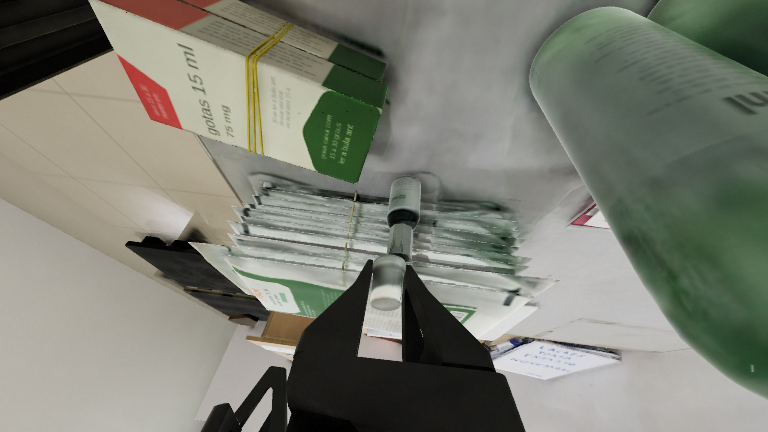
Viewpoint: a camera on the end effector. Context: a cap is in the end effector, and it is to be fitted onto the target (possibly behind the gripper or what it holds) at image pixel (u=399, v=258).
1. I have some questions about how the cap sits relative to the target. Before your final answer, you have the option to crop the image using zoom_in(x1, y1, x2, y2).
zoom_in(320, 220, 420, 320)
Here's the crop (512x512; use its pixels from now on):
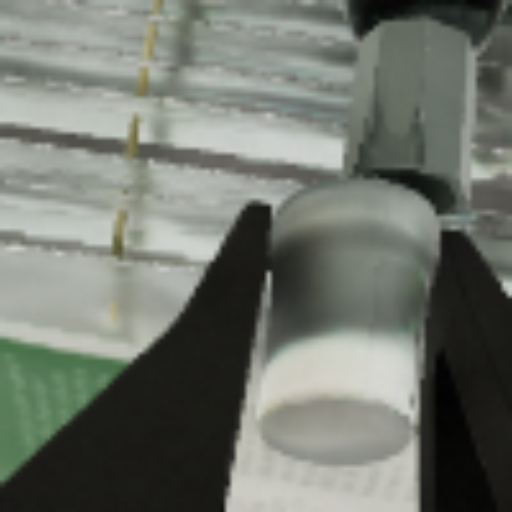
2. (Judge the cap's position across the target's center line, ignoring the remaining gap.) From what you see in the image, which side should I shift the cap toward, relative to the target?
The right
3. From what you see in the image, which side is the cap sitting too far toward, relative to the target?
The left
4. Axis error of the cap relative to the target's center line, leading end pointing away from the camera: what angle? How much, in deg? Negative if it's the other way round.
10
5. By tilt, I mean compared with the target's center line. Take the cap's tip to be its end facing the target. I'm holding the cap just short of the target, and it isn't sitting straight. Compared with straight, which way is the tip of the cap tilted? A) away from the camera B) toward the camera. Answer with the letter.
A
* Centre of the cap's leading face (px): [355, 222]
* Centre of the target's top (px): [404, 194]
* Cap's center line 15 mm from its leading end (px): [345, 322]
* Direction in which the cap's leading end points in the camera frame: [0.09, -0.66, 0.74]
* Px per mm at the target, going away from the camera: 3.5
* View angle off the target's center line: 62 deg
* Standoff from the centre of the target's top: 4.8 mm
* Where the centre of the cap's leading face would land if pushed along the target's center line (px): [358, 190]
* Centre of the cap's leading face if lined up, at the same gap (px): [401, 227]
